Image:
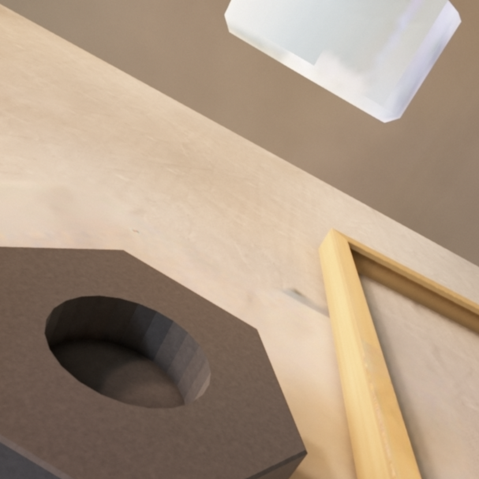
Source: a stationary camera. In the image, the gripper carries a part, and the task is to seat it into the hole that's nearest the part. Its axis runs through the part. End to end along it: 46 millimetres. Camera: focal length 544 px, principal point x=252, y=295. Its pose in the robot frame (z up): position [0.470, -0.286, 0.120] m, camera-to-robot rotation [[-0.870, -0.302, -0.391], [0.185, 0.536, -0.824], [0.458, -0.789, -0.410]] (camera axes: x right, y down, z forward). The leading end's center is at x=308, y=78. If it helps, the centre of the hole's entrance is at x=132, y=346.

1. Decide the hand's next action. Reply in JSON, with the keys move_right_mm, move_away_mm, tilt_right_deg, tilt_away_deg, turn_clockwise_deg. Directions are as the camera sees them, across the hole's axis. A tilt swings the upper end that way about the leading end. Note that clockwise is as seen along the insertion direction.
{"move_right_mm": -7.5, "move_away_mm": 3.3, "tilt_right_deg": -1, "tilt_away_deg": -2, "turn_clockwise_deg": 0}
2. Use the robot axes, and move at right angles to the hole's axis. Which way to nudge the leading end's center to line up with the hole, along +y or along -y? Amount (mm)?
-y, 5.4 mm
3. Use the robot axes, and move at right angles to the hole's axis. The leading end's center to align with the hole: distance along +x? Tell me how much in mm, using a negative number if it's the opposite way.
6.2
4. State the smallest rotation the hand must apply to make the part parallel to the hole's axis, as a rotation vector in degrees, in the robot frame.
[-2, 1, 0]
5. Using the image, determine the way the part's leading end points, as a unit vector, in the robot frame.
[0.02, 0.03, -1.00]
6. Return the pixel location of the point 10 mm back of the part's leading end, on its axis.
x=336, y=26
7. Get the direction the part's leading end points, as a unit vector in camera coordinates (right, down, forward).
[-0.47, 0.80, 0.37]
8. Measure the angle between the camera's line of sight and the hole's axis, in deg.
55 degrees
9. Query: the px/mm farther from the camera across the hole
2.3
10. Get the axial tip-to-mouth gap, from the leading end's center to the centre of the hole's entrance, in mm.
75.0 mm
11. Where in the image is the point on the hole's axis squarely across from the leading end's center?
x=274, y=57
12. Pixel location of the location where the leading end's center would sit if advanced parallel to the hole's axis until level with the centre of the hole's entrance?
x=156, y=366
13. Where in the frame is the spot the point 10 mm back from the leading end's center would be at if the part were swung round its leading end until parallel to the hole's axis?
x=336, y=26
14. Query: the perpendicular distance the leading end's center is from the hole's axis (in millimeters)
8.2 mm
